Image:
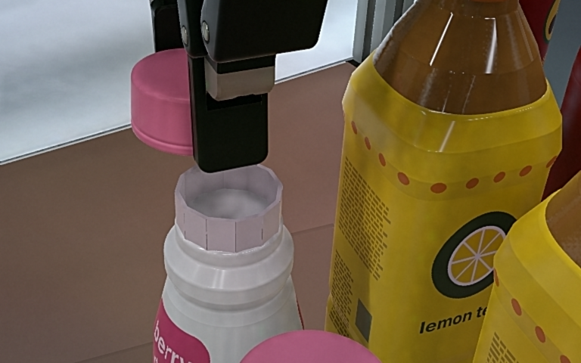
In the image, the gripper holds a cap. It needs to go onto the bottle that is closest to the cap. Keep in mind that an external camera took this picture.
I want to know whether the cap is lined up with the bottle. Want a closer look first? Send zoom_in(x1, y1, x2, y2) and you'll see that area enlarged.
zoom_in(40, 40, 310, 310)
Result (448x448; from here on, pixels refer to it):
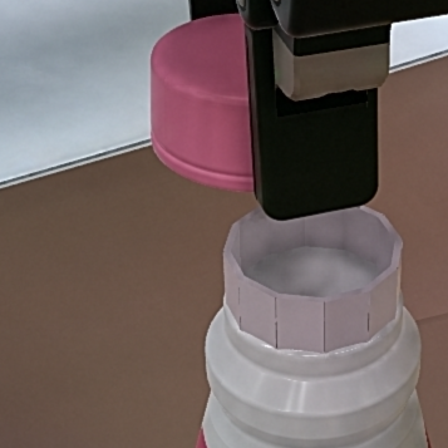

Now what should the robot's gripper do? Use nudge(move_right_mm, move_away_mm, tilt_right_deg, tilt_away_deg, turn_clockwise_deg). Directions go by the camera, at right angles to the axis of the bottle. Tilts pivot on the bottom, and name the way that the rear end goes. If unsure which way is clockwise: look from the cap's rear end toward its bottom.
nudge(10.7, -16.5, -2, -4, 0)
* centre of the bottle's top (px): (313, 245)
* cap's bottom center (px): (255, 142)
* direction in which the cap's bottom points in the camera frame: [-0.08, 0.84, 0.53]
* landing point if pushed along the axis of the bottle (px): (257, 196)
